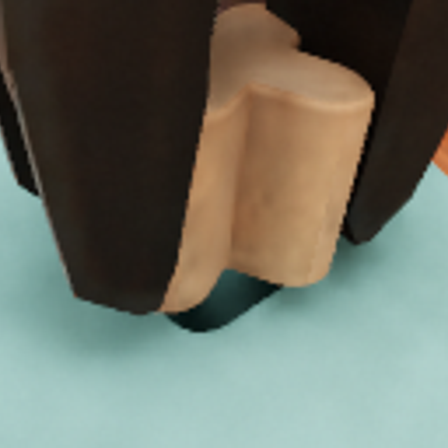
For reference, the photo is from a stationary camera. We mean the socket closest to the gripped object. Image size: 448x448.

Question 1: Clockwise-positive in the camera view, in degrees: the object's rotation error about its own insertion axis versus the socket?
23°

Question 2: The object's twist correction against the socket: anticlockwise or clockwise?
The twist correction is anticlockwise.

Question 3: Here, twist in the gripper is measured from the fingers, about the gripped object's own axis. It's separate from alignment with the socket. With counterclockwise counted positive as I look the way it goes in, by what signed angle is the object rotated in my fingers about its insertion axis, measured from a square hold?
-10°

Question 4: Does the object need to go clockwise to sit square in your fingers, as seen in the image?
No

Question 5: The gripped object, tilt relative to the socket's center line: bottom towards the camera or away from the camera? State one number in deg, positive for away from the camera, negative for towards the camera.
-4

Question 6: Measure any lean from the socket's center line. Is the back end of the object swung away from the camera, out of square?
Yes

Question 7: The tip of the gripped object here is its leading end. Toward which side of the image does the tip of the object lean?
Right

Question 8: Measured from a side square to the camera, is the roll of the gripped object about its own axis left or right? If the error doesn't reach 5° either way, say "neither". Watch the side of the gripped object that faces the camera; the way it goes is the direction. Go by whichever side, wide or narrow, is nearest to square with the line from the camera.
Right

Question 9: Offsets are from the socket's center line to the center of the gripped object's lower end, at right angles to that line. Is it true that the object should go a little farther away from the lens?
Yes
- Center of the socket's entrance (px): [202, 230]
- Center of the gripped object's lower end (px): [205, 226]
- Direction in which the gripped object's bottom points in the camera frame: [-0.21, 0.85, 0.49]
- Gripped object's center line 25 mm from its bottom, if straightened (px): [237, 57]
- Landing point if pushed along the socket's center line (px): [201, 245]
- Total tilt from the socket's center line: 5°
